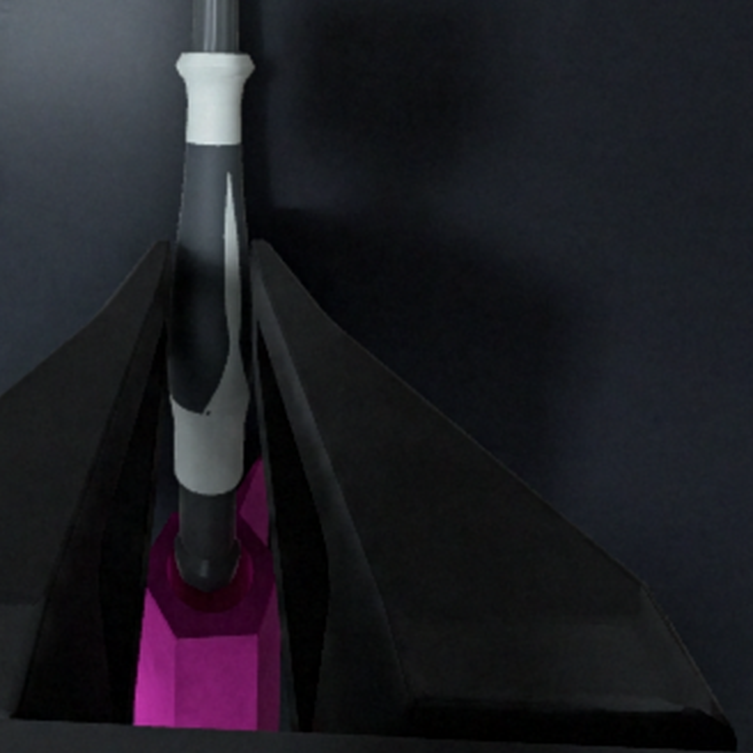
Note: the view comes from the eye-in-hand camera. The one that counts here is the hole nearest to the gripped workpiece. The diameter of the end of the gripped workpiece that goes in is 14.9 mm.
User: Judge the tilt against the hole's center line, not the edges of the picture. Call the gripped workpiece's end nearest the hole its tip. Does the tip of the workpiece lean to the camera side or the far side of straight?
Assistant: It leans to the camera side, by 4.1°.
